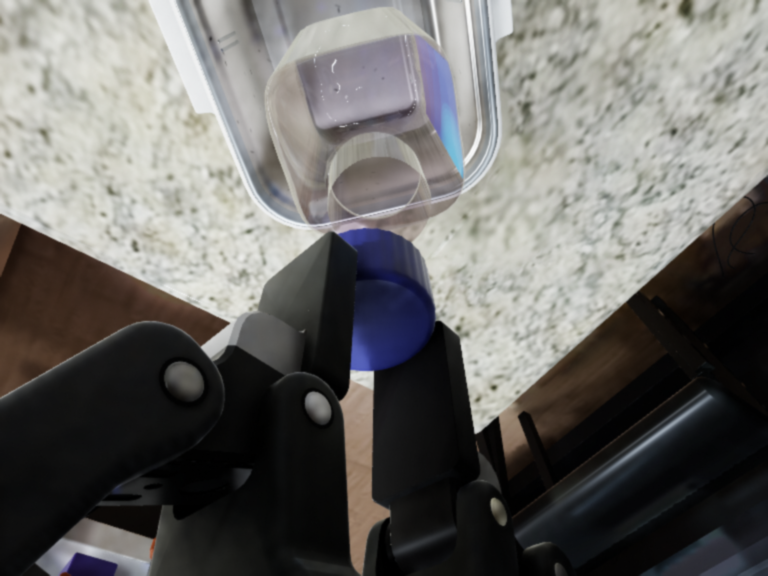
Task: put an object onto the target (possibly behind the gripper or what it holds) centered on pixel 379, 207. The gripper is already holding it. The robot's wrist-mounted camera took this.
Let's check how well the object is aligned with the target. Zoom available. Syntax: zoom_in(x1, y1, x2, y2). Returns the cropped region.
zoom_in(180, 130, 510, 460)
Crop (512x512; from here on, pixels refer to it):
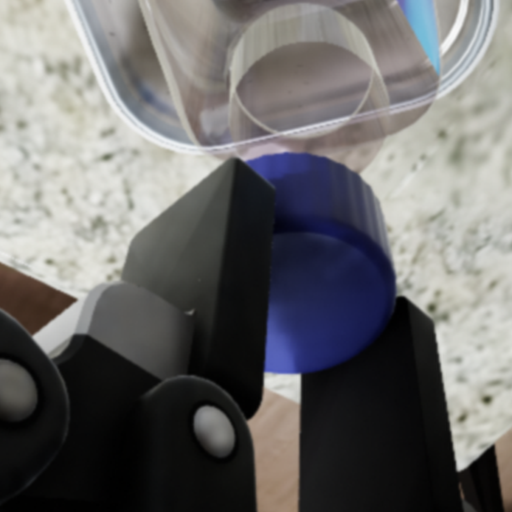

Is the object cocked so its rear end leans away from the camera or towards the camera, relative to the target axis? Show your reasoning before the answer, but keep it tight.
Leading end at [288, 236]
10 mm back along its center line: [291, 276]
If it were straight, that would be at [291, 271]
The difference has a component of 4.7 px away from the camera
At about 5.53 px/mm, that's 4.7 / 5.53 = 0.8 mm
Its rear end leans asin(0.8 / 10) = 5° that way, so its leading end points towards the camera
Answer: away

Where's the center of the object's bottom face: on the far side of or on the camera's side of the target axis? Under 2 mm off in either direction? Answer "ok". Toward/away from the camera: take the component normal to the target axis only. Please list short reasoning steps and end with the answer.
Leading end at [288, 236], target at [309, 119]
Gap along the axis ≈ 9.6 mm
Pushed straight on, it lands at [286, 206]
Its miss has a component of 83.1 px away from the camera
Scale that way ≈ 5.47 px/mm
Offset = 83.1 / 5.47 = 15.2 mm
Answer: far side
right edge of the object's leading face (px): [385, 225]
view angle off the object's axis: 37°
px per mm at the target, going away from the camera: 5.8
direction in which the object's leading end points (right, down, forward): [-0.08, -0.61, 0.79]
